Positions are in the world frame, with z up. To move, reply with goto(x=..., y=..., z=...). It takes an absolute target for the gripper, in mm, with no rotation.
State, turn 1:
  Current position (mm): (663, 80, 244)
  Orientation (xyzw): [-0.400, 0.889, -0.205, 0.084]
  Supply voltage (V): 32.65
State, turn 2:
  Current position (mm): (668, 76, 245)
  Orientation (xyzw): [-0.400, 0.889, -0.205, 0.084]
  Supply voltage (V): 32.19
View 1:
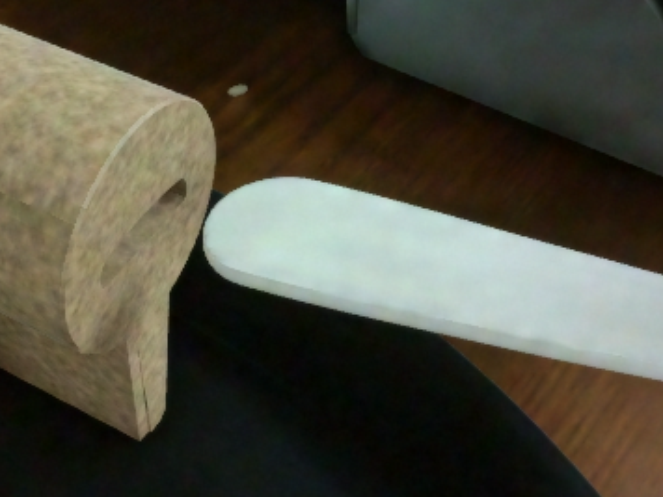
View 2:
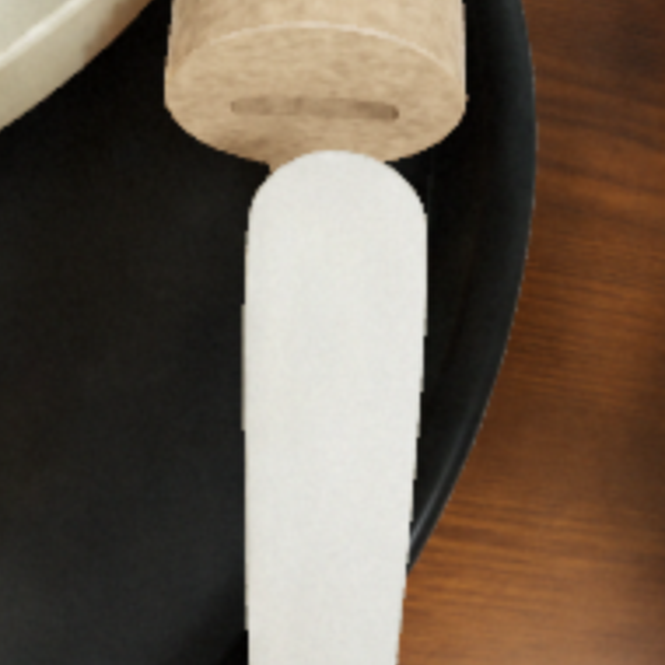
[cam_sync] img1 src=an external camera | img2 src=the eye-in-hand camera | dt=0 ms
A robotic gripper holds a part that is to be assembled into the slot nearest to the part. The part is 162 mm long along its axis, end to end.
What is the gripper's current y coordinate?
76 mm

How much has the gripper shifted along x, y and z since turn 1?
(5, -4, 1)
